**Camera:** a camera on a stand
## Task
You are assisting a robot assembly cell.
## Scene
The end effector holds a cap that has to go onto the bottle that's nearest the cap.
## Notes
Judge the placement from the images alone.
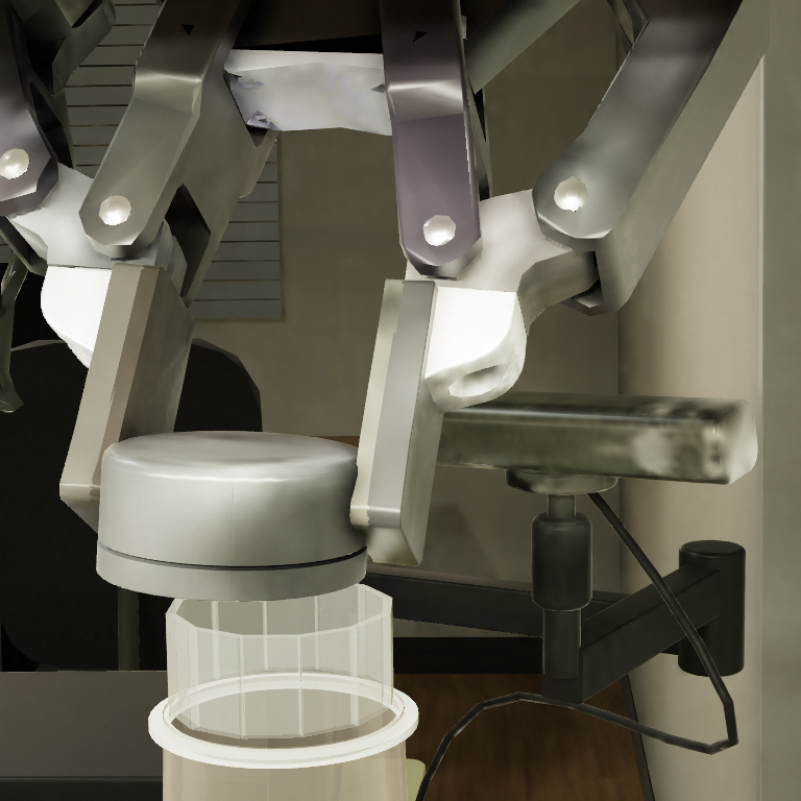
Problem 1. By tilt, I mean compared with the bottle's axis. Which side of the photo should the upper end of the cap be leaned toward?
The left.

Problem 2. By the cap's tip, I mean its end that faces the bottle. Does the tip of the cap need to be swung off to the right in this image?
Yes.

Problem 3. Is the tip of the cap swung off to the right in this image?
No.

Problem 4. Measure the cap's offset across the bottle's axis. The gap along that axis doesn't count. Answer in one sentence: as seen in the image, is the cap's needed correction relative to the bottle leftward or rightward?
Its needed correction is rightward.

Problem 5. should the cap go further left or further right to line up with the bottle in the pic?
further right

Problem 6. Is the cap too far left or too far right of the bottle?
left
